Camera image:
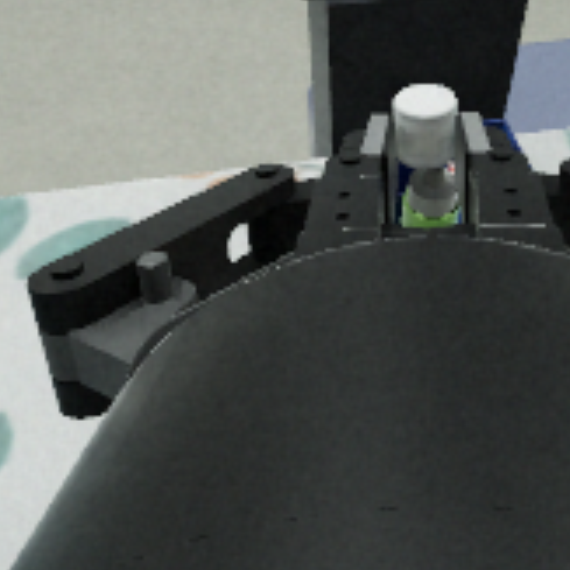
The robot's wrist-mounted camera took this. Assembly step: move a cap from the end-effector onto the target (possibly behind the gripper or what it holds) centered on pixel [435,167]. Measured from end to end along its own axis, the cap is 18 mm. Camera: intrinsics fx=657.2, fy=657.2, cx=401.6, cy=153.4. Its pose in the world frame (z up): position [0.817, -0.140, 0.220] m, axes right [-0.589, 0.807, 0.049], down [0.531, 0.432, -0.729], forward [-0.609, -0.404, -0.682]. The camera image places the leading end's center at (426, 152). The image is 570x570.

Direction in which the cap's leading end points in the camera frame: [0.04, 0.82, 0.57]
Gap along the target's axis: 4.3 mm
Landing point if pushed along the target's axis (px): (424, 162)
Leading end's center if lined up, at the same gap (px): (436, 157)
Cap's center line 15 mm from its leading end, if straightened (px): (429, 113)
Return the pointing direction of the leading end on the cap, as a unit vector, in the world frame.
[0.06, 0.15, -0.99]
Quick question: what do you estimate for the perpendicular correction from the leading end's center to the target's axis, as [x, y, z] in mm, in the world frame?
[-0.3, 3.6, 0.0]
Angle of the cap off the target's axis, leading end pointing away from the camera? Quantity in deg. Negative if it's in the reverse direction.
-8
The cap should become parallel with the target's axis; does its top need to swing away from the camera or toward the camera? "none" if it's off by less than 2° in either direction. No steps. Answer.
Toward
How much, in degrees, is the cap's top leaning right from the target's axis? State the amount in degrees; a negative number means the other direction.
-6
